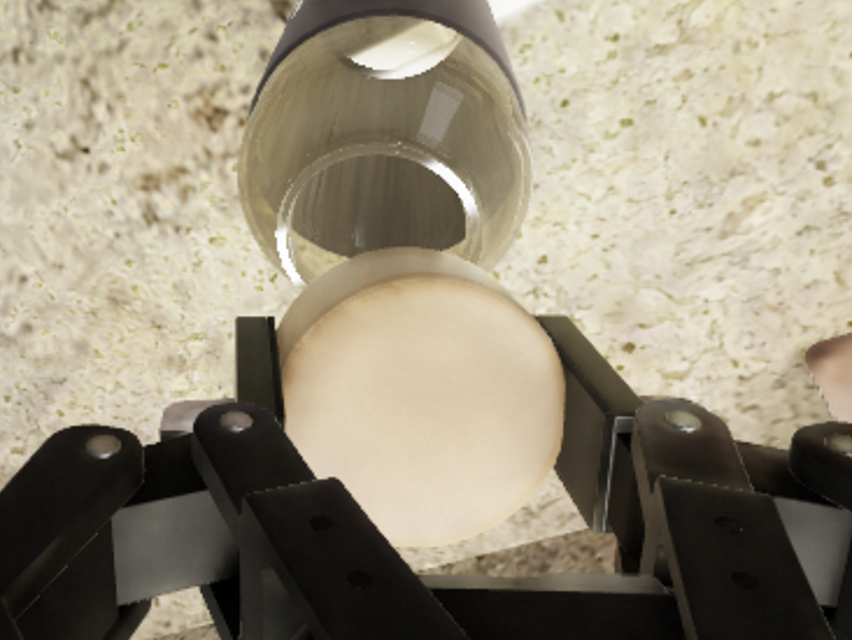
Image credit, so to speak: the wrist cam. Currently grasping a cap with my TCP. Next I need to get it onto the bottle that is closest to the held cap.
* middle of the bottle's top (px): [376, 238]
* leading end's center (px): [398, 370]
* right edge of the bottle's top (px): [483, 243]
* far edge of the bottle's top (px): [374, 325]
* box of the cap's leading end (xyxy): [266, 244, 530, 489]
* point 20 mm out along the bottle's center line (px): [373, 290]
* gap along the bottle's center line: 0.0191 m
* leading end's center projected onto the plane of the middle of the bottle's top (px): [398, 315]
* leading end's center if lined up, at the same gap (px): [373, 287]
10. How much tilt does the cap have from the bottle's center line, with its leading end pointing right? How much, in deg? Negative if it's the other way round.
-10
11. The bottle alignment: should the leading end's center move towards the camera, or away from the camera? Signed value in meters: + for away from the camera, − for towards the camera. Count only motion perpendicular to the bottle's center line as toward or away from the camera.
-0.0181
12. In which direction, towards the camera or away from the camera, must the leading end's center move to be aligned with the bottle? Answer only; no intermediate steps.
towards
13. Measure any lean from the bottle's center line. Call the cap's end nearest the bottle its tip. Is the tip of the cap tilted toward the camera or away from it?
away
